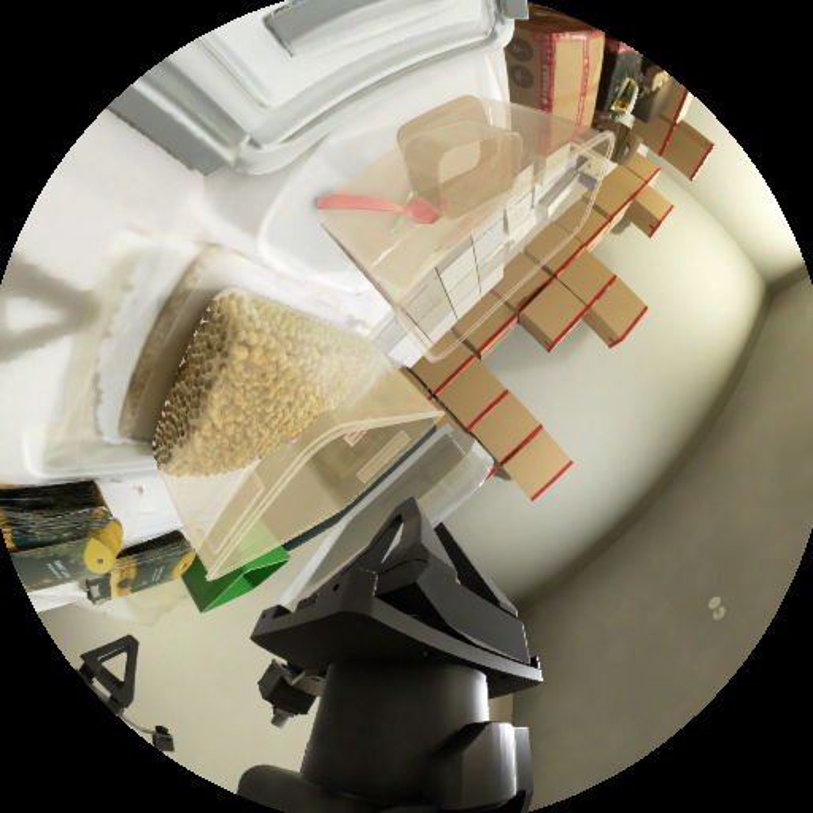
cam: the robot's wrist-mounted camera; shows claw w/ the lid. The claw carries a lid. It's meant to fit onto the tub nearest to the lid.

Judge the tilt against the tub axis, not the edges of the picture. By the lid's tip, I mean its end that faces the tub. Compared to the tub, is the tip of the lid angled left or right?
Left.

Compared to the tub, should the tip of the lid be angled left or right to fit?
Right.

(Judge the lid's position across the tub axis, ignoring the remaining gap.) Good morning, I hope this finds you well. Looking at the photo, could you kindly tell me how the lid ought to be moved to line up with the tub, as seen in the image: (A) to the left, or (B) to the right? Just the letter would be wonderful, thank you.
A

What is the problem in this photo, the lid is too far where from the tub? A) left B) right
B

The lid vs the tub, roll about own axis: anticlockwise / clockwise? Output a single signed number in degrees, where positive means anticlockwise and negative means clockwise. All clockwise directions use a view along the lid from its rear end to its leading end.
-13

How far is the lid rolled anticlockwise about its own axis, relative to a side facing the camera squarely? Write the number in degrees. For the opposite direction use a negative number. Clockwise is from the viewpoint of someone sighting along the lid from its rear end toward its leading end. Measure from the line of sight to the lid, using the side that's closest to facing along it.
19

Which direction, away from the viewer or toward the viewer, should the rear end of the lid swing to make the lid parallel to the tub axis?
toward

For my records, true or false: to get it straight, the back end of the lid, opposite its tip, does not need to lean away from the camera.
True
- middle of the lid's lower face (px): (377, 500)
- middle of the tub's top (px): (340, 491)
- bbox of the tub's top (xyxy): [202, 411, 448, 585]
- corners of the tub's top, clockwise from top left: (327, 428), (448, 411), (344, 508), (202, 585)
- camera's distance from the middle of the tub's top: 29.4 cm
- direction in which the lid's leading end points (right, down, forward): [-0.69, -0.72, 0.05]
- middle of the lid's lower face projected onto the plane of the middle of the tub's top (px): (360, 479)
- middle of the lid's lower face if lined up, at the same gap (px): (358, 514)
